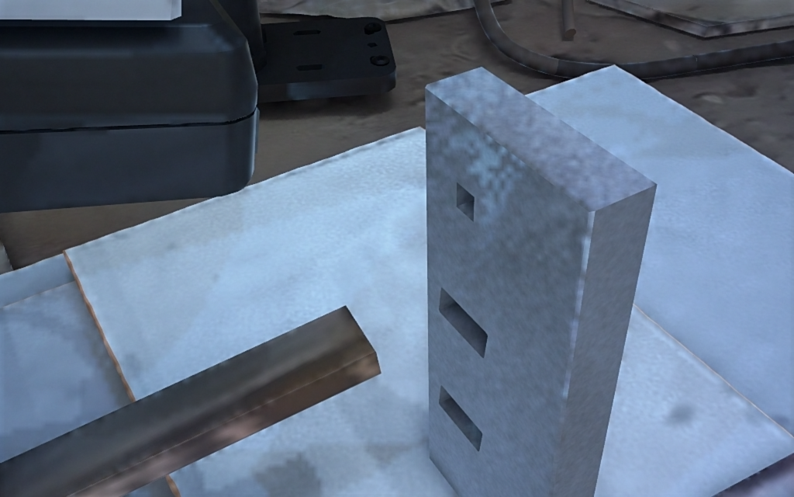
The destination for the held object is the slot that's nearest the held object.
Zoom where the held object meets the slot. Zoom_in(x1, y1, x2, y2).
zoom_in(90, 7, 580, 497)
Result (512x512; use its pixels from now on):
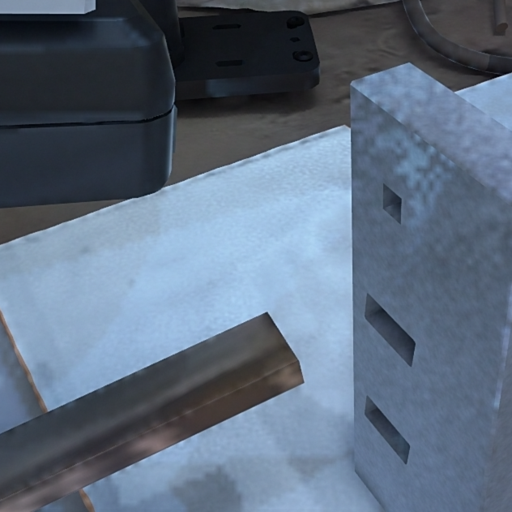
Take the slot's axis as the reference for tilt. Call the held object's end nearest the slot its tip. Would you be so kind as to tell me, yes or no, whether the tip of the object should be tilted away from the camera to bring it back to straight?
Yes
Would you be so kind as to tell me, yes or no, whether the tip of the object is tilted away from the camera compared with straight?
No
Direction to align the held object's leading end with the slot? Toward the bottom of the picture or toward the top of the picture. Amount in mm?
6 mm down
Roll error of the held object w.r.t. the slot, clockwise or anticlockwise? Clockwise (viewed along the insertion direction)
Anticlockwise
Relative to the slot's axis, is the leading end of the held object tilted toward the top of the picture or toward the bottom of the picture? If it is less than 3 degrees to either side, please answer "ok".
ok
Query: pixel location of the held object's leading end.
(287, 345)
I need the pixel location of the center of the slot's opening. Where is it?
(388, 329)
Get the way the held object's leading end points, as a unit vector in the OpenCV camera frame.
[0.90, -0.40, 0.16]
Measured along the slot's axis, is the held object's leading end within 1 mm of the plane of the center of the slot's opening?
No
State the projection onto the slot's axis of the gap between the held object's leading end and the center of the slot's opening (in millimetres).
23
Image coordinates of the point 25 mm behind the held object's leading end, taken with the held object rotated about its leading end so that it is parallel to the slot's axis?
(176, 394)
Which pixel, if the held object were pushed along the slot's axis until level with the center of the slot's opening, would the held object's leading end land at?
(379, 304)
